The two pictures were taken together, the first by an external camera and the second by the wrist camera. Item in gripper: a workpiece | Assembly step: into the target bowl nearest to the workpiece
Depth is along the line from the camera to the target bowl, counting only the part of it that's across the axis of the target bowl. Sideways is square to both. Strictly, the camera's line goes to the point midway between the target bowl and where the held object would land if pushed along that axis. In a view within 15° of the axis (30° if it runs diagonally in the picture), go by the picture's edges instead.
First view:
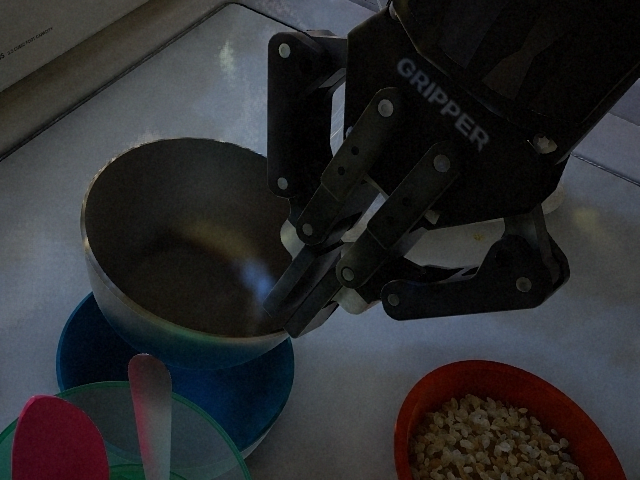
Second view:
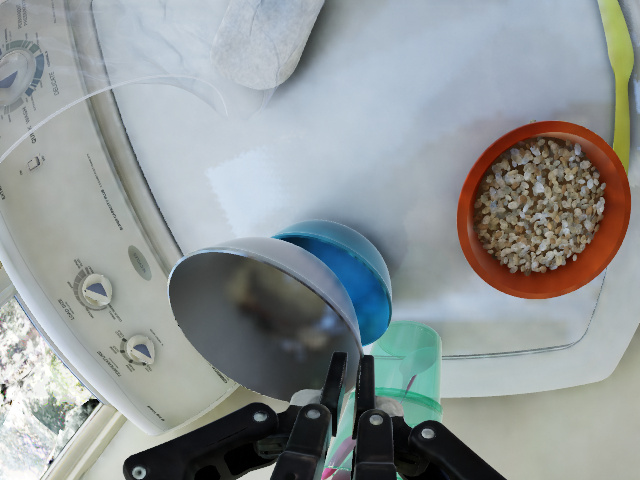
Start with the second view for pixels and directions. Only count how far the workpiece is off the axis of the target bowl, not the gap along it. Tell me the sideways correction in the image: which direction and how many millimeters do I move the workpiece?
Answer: Right, 20.3 mm
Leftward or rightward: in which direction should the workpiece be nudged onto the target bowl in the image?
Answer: Rightward
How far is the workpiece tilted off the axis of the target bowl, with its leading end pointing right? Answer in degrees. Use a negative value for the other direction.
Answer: -1
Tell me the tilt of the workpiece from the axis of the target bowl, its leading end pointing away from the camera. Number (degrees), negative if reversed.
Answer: 6
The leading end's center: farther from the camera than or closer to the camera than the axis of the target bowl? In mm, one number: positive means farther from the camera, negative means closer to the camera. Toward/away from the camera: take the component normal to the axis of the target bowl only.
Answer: -7.8
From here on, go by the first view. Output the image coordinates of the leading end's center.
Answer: (187, 302)
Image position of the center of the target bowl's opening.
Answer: (179, 353)
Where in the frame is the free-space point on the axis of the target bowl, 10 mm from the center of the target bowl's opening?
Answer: (180, 340)
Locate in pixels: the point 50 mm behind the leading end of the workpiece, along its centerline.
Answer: (206, 229)
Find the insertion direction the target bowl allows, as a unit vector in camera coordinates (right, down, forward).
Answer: [-0.18, 0.68, 0.71]
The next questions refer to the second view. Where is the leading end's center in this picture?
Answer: (286, 289)
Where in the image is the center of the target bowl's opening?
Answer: (314, 300)
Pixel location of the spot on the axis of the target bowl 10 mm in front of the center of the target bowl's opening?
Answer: (309, 310)
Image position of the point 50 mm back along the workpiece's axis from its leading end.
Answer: (253, 342)
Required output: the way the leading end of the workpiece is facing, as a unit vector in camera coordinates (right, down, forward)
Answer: [0.28, -0.45, 0.85]
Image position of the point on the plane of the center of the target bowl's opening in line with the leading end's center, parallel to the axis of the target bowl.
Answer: (293, 279)
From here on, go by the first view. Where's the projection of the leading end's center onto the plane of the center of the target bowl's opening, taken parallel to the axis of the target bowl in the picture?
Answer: (186, 316)
